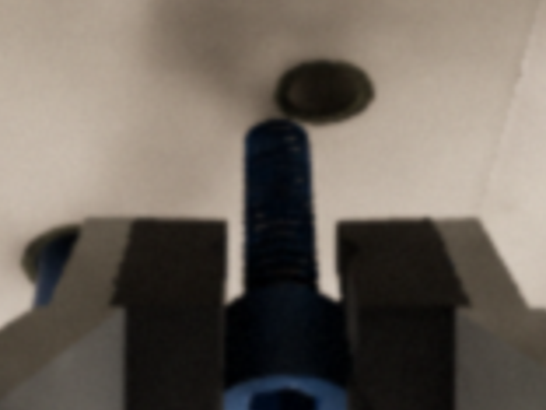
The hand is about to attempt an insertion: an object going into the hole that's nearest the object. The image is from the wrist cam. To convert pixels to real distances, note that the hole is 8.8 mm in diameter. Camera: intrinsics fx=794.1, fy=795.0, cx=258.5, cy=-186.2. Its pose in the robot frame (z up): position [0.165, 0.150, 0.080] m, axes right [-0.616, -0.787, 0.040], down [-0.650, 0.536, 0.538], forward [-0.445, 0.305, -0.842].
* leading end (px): [276, 139]
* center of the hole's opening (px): [323, 93]
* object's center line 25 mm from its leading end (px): [284, 369]
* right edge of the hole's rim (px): [359, 90]
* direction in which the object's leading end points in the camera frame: [-0.01, -0.56, 0.83]
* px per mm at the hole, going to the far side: 5.2
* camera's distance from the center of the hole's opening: 10.5 cm
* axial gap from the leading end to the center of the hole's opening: 3.2 mm
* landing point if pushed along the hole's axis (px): [275, 116]
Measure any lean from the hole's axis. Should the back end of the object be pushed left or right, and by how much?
Right, 2°
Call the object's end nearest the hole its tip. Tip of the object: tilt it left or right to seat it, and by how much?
Left by 2°
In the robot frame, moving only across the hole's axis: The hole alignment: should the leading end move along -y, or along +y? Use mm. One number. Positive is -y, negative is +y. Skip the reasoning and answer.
7.2
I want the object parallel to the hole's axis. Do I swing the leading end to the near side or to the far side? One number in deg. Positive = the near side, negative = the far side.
-1
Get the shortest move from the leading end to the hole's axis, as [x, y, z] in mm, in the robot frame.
[-0.4, -7.2, 0.0]
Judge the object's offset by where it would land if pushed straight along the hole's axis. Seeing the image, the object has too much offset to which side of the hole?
The left
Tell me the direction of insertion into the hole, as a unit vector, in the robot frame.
[0.00, 0.00, -1.00]
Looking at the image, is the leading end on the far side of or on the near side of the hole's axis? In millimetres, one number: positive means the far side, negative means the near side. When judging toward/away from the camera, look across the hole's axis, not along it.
3.6
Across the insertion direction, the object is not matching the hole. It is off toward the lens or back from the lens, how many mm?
Back from the lens, 3.6 mm.
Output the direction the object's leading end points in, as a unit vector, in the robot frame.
[0.00, -0.04, -1.00]
